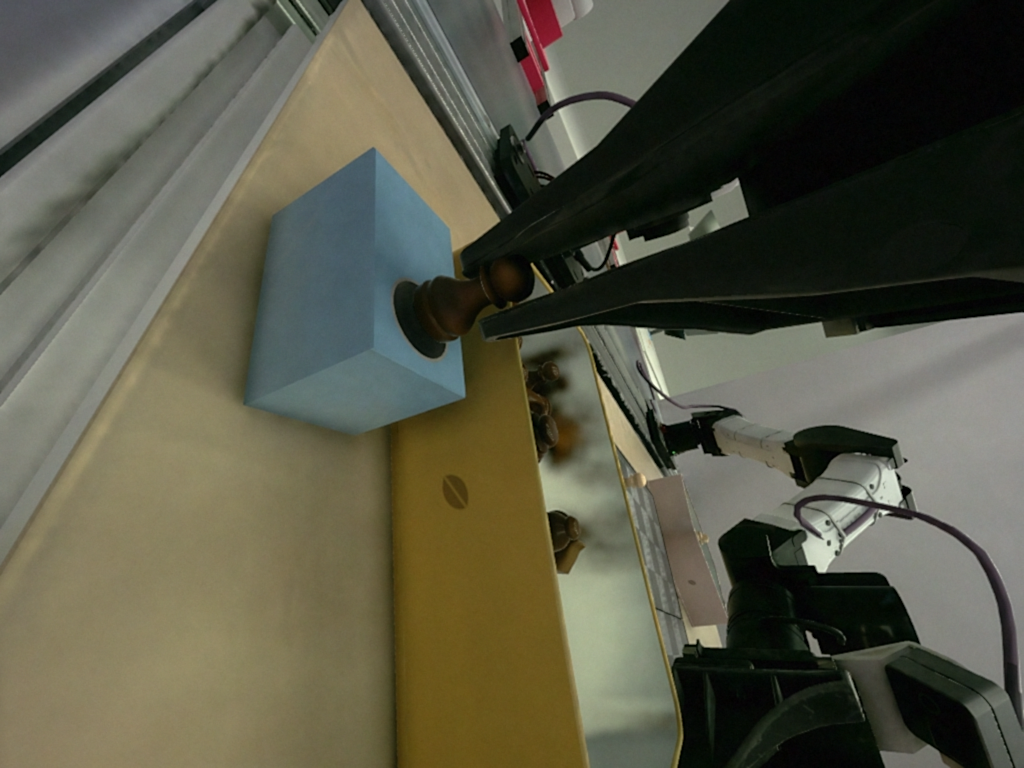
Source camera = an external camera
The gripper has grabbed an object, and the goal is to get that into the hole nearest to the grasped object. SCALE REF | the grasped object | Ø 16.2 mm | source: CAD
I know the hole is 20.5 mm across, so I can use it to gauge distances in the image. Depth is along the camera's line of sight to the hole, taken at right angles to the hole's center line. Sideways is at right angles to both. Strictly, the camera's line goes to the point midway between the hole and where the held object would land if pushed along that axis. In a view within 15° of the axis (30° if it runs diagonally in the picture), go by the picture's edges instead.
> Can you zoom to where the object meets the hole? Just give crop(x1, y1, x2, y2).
crop(320, 220, 540, 440)
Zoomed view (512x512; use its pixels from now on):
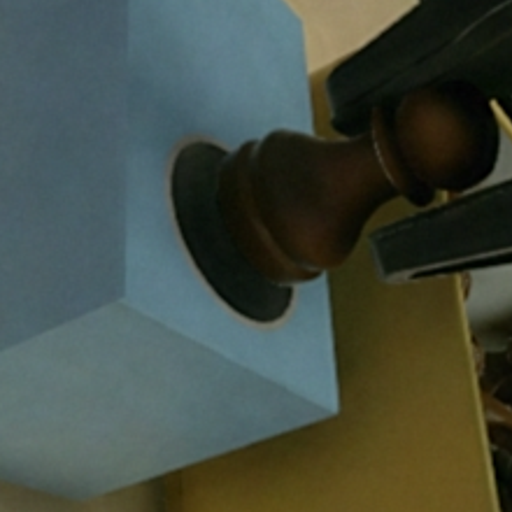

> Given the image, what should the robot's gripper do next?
Move the object 0.0024 m to the near side. Then push it straight in.
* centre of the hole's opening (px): [237, 232]
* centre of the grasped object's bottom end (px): [259, 221]
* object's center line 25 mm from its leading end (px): [462, 127]
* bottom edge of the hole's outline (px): [279, 319]
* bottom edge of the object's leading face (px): [292, 287]
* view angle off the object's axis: 62°
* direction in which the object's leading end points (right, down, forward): [-0.88, 0.31, 0.37]
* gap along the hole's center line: 0.0017 m
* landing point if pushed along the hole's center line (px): [247, 227]
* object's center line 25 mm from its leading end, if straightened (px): [463, 130]
